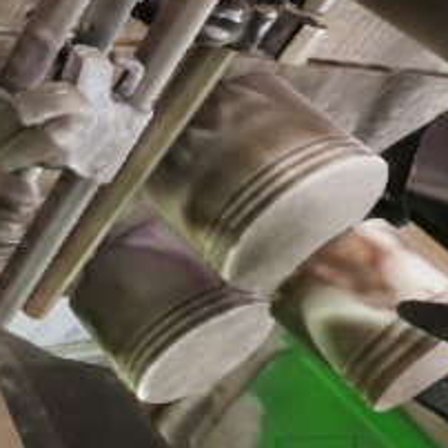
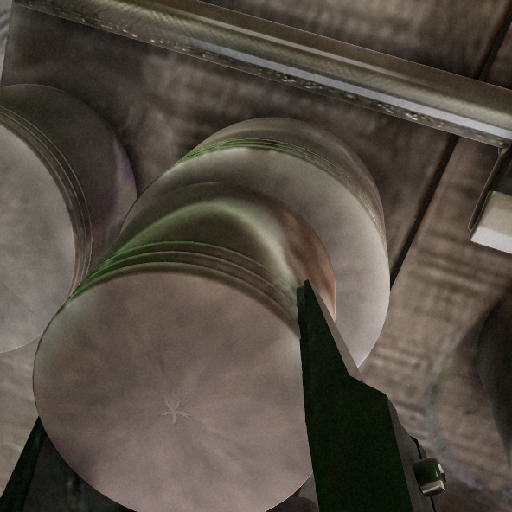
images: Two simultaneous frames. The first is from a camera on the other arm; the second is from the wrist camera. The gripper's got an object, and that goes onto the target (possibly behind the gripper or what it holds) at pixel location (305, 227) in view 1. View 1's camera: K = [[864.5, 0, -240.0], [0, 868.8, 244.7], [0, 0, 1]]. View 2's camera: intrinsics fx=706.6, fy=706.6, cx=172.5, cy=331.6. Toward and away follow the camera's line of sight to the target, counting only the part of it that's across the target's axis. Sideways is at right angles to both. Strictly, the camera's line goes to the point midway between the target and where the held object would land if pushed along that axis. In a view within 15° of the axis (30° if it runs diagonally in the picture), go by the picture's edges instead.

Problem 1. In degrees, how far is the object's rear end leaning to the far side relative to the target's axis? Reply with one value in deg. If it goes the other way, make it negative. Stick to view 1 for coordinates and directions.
+3

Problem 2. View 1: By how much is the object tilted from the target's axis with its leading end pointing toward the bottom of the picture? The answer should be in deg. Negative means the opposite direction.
+4

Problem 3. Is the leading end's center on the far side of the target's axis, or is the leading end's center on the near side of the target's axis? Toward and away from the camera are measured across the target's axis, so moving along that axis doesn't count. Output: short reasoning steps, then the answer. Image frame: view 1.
View 1: leading end at (325, 269), target at (305, 227)
View 2: leading end at (220, 292), target at (244, 289)
Let g be the gap along the axis, d the offset away from view 1's camera, and s the offset downward in view 1
s ≈ 6.5 mm
In view 1 it looks 17.9 mm out along the axis: 0.93 g + 0.36 d = 17.9
In view 2 it looks 3.0 mm out along the axis: 0.37 g + 0.88 d - 0.31 s = 3.0
Solving: g = 20.4 mm, d = -2.9 mm
So: near side
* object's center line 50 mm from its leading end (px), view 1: (434, 359)
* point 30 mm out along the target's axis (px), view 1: (359, 277)
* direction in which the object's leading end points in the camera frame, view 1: [-0.42, -0.66, 0.62]
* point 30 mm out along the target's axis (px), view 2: (225, 332)
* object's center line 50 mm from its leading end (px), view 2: (176, 405)
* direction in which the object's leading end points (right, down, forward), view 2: [0.22, -0.47, 0.85]
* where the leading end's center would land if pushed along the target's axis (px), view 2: (233, 266)
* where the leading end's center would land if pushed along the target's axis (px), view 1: (289, 235)

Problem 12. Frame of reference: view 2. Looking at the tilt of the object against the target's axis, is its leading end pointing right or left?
left
